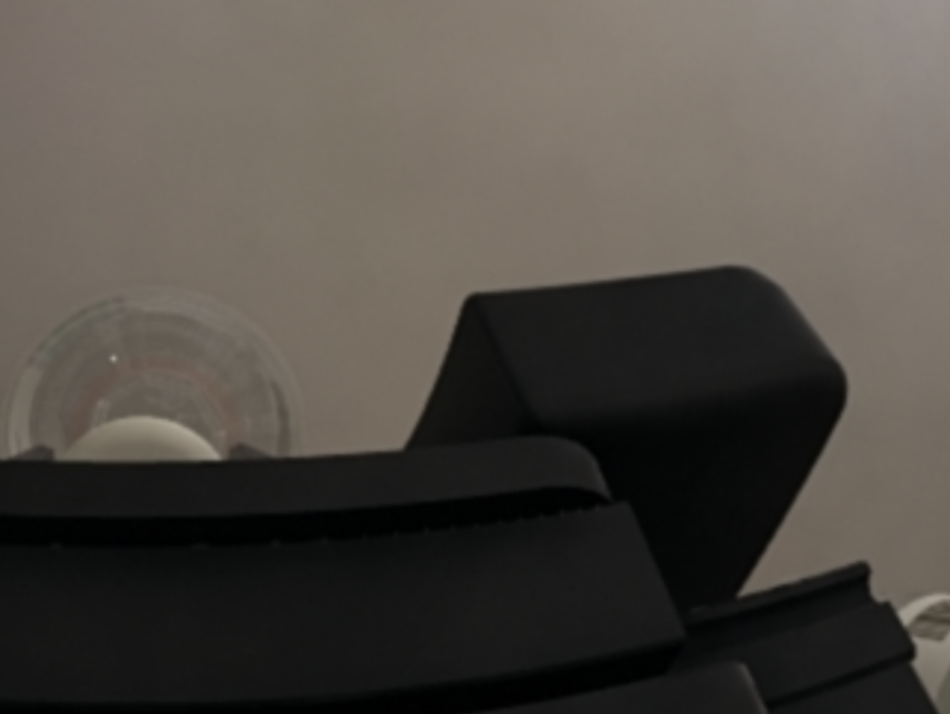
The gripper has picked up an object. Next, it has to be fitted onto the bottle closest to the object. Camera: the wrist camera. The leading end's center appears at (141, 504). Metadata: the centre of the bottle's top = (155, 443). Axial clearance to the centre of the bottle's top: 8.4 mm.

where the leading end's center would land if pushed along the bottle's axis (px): (141, 499)
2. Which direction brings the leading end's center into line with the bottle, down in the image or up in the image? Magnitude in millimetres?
up, 9.7 mm
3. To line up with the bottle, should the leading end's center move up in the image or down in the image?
up
